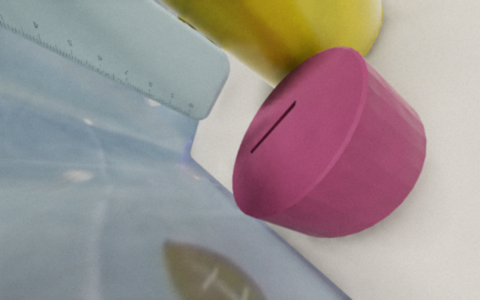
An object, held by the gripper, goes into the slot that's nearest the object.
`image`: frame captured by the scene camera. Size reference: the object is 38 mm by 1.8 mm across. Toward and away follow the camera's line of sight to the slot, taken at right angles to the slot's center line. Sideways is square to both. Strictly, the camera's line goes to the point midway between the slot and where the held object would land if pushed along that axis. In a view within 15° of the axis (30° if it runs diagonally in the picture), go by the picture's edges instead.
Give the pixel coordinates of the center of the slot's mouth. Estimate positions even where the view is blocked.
[269, 131]
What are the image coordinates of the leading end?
[217, 97]
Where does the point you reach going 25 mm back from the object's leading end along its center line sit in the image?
[167, 68]
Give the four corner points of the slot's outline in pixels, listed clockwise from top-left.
[295, 100], [297, 103], [250, 155], [250, 151]
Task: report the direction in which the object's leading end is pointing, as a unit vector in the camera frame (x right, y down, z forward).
[0.85, 0.39, 0.34]
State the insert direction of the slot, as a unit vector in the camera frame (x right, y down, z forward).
[0.86, 0.42, 0.29]
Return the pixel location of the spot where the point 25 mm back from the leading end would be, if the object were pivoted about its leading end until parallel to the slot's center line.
[168, 69]
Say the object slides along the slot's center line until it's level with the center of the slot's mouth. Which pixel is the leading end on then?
[269, 128]
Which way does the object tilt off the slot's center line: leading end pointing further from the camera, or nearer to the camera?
further
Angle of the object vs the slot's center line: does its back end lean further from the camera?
no
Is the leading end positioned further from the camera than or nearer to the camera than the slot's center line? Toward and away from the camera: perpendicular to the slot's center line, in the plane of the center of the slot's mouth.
further
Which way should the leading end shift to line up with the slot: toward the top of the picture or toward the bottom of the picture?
down
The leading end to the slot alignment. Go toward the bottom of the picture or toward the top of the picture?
down
